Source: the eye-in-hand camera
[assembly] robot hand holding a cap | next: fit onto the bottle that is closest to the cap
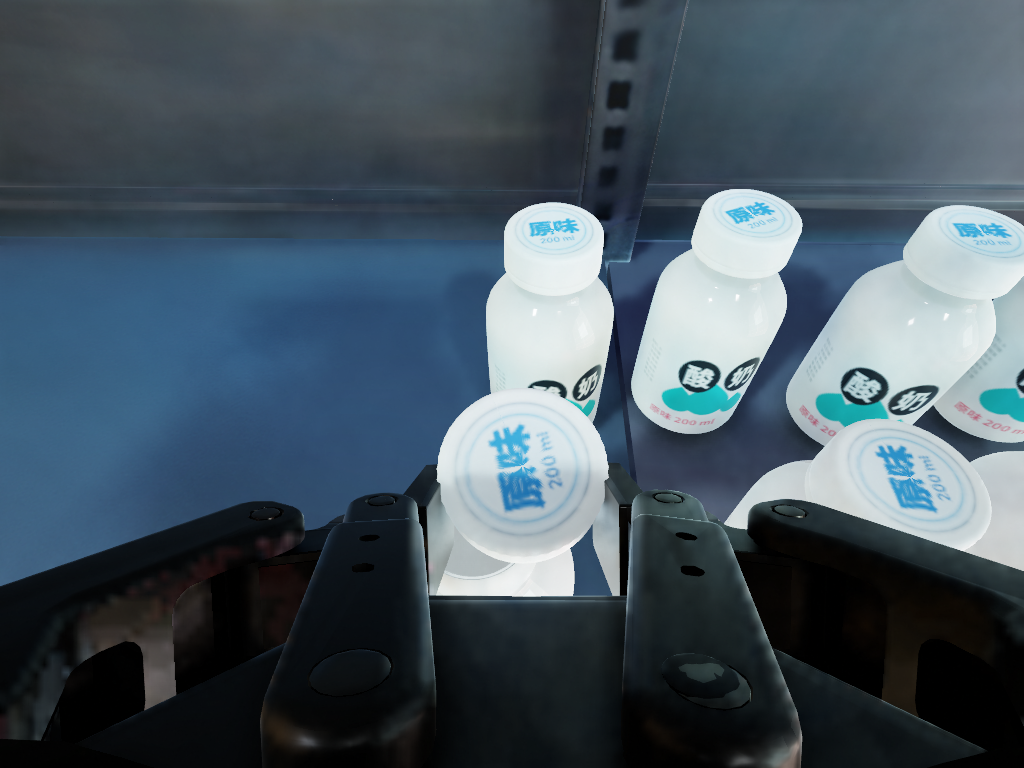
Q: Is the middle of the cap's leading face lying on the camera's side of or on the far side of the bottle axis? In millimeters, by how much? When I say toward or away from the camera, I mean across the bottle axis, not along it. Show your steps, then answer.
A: Leading end at (522, 481), bottle at (474, 518)
Gap along the axis ≈ 8.5 mm
Pushed straight on, it lands at (522, 495)
Its miss has a component of 18.7 px away from the camera
Scale that way ≈ 3.54 px/mm
Offset = 18.7 / 3.54 = 5.3 mm
=> 5.3 mm to the far side

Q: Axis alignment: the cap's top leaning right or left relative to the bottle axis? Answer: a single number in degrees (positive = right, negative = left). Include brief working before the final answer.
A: Leading end at (522, 481)
10 mm back along its center line: (522, 472)
If it were straight, that would be at (522, 462)
The difference has a component of 1.4 px left
At about 4.18 px/mm, that's 1.4 / 4.18 = 0.3 mm
Its top leans asin(0.3 / 10) = 2° that way, so its leading end points right
=> -2

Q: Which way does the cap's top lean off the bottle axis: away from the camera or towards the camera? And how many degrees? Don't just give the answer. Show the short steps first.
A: If it were straight, the cap would be seen about 27° from end-on
It's seen about 12° from end-on
Its top leans 27 - 12 = 15° towards the camera, so its leading end points away from the camera
=> 15° towards
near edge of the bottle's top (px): (477, 583)
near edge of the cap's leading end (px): (530, 563)
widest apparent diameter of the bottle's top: 129 px
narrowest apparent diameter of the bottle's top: 119 px
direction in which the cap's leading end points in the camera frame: [0.02, 0.38, 0.93]
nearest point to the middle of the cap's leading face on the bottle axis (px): (472, 504)
